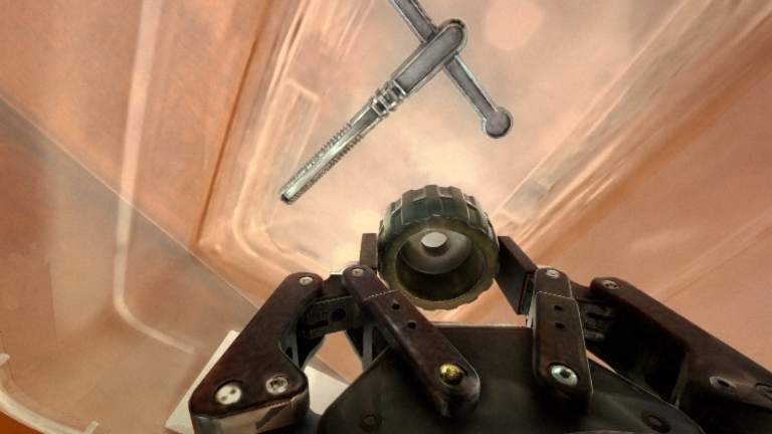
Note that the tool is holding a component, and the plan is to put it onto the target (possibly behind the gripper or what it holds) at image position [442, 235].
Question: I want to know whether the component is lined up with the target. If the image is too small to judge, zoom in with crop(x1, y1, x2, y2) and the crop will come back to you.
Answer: crop(330, 120, 520, 310)
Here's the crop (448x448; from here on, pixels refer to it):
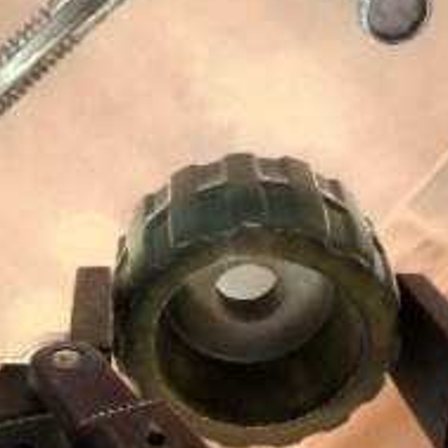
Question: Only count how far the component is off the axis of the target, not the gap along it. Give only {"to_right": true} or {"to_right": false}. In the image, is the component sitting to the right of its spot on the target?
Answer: {"to_right": false}
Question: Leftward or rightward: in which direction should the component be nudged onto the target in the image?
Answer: Rightward
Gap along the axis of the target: 1.2 mm
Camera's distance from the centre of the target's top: 18.4 cm
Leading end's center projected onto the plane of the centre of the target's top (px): (244, 267)
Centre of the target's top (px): (265, 271)
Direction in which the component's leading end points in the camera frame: [0.05, -0.48, 0.88]
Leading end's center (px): (244, 270)
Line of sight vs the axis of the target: 33°
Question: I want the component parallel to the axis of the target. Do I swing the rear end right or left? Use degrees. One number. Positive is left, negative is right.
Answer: 1
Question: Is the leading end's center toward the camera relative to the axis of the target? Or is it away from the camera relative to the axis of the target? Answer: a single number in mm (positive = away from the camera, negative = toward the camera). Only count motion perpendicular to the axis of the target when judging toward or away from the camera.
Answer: -1.7
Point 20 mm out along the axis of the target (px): (272, 322)
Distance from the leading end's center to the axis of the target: 5.0 mm
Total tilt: 1°
